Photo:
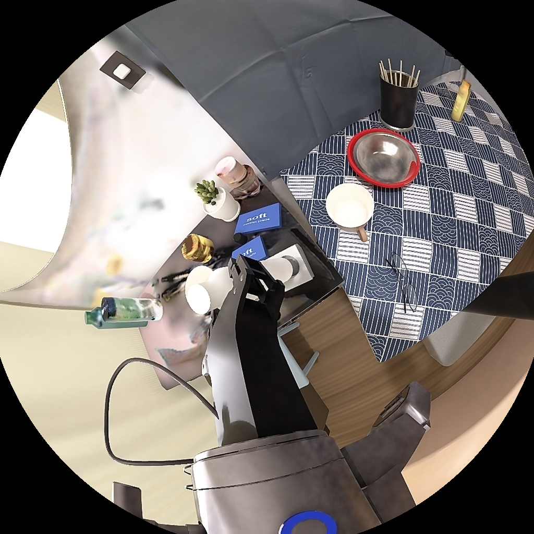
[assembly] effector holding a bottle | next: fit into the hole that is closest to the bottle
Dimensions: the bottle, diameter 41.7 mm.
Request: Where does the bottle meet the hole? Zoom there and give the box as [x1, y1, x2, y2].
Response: [240, 220, 340, 320]
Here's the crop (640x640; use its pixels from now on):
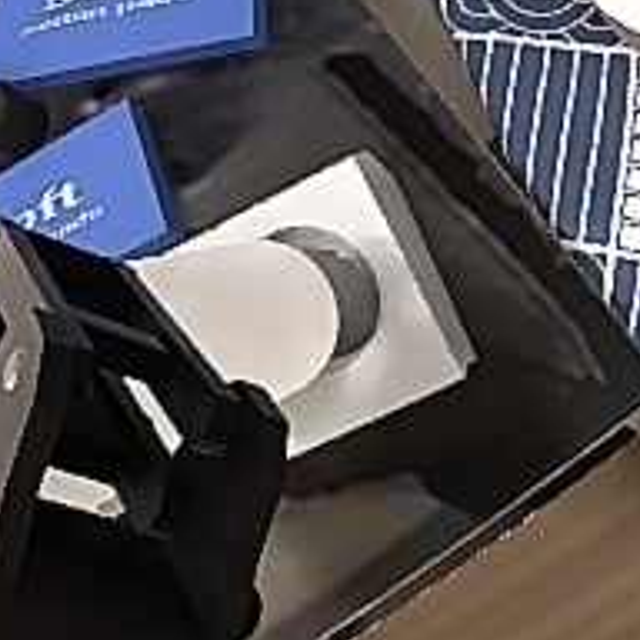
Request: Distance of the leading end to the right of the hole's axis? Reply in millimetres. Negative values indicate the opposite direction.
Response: -7.8
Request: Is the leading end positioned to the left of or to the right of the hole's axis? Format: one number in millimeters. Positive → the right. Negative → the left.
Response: -7.8
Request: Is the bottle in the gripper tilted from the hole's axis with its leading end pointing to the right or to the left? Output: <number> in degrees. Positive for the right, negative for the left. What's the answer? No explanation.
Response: 5.5
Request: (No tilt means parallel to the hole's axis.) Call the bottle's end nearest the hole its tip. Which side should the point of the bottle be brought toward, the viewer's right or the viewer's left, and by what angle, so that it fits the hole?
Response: The viewer's left, 5.5°
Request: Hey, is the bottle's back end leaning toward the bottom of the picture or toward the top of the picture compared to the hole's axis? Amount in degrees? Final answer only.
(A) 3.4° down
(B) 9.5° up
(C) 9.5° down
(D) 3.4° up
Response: D
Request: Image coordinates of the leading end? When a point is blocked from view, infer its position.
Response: (262, 319)
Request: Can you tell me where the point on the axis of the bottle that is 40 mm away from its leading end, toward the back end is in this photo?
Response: (210, 338)
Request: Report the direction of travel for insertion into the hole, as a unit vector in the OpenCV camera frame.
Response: [0.28, -0.16, 0.95]
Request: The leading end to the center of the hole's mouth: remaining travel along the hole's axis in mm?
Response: Unclear when looking along the axis: about 0 to 24 mm. A look from the side would settle it.
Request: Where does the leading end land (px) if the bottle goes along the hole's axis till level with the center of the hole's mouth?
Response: (276, 307)
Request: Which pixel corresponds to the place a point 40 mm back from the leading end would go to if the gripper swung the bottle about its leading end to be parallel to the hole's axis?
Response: (225, 349)
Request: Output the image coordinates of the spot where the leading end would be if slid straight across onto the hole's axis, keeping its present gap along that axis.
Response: (290, 314)
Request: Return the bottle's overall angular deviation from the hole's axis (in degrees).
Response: 6.5°
